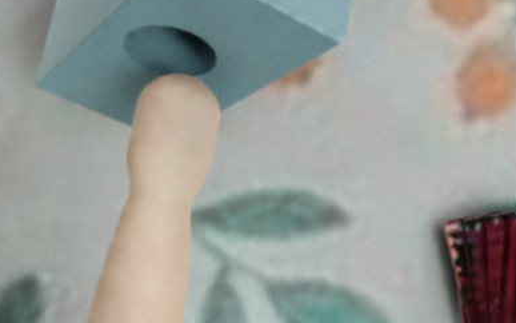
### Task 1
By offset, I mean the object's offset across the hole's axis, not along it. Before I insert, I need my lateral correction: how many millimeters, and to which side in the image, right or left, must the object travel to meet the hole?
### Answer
3.5 mm, left
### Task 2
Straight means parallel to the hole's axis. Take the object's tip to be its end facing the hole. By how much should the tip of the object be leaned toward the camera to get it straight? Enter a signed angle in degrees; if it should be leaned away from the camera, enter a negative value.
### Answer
-2.8°
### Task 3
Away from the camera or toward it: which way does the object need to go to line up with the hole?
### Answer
toward
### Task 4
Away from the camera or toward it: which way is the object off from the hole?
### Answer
away
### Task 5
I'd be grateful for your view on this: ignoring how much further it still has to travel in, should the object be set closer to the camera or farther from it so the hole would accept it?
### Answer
closer
